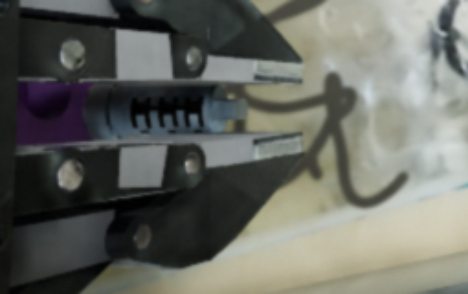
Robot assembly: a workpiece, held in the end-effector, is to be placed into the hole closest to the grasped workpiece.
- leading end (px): (100, 110)
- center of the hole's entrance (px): (45, 85)
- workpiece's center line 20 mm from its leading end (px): (192, 109)
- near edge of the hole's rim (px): (17, 87)
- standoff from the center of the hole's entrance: 16.4 mm
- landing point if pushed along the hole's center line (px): (26, 119)
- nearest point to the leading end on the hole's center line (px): (115, 76)
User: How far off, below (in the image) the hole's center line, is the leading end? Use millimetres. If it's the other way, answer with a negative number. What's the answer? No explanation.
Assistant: 7.7
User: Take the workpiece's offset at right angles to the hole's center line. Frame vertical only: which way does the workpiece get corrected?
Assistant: Toward the top
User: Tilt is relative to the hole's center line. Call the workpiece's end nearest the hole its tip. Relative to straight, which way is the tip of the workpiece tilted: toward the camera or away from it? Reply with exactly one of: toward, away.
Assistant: toward
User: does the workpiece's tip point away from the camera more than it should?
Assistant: no
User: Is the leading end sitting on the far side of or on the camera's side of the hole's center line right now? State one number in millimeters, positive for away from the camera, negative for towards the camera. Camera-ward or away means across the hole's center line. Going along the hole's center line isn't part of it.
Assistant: -7.5
